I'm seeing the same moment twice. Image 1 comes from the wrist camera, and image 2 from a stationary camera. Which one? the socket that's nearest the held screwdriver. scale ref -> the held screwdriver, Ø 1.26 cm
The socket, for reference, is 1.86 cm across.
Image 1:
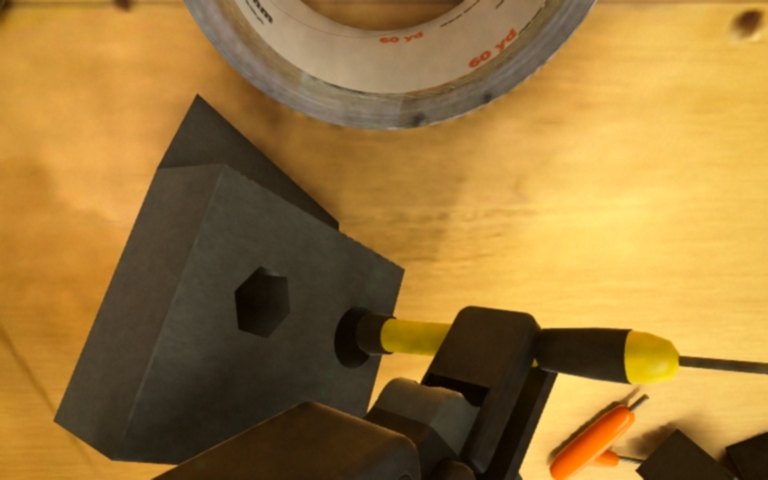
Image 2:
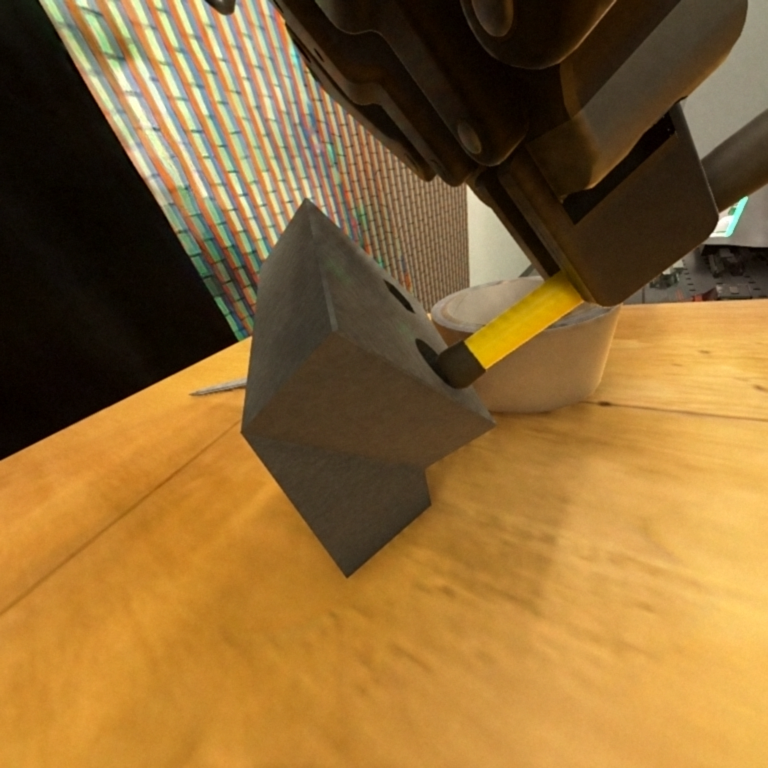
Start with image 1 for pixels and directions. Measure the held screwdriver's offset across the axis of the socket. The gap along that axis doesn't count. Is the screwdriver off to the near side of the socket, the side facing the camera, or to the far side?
far
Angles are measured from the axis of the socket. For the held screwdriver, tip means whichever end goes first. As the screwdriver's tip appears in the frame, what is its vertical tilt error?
Tip tilted down
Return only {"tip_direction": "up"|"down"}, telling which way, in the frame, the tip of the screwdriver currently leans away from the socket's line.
{"tip_direction": "down"}
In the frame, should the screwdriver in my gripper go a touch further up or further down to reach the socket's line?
down
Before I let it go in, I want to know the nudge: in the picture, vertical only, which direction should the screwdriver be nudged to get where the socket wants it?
Down
